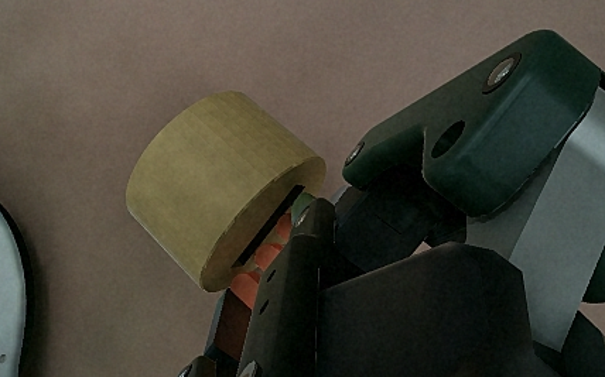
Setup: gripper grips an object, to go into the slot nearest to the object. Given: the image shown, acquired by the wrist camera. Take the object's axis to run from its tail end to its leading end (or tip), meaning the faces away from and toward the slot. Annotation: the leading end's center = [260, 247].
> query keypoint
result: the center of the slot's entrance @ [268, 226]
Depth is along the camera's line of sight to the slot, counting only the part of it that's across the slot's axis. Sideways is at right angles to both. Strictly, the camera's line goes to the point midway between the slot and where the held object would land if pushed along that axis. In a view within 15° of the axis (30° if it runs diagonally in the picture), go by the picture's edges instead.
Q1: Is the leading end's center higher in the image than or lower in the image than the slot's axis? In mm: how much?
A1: 6.4 mm lower

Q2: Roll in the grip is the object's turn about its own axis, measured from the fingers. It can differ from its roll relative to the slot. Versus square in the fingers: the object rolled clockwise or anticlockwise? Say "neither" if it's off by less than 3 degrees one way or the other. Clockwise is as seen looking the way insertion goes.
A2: neither

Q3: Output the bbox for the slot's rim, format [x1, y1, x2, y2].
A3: [229, 184, 305, 268]

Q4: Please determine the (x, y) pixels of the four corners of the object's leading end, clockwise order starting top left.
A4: [285, 209], [293, 210], [237, 282], [226, 285]

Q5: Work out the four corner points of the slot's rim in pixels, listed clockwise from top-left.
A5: [295, 184], [305, 186], [243, 265], [229, 268]

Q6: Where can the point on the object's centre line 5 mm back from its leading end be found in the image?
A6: [272, 258]

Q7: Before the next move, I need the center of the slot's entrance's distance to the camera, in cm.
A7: 16.8 cm

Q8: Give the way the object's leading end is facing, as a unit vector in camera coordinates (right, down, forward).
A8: [-0.72, -0.59, 0.36]

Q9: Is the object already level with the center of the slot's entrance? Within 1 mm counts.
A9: No

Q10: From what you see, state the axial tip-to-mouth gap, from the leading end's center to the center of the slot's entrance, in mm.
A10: 2.7

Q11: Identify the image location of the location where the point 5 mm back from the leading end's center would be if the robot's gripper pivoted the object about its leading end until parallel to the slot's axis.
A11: [272, 258]

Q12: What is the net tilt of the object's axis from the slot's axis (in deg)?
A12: 0
